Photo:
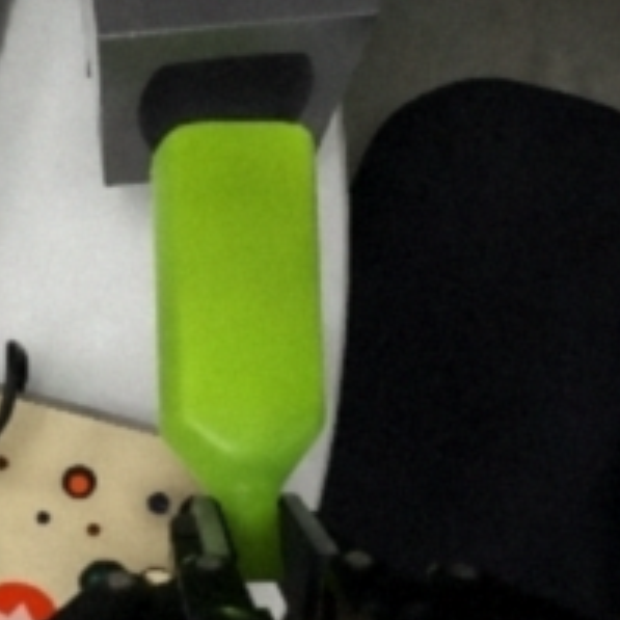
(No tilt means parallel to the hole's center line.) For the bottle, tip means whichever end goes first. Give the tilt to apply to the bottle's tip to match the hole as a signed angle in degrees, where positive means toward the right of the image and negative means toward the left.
-6°
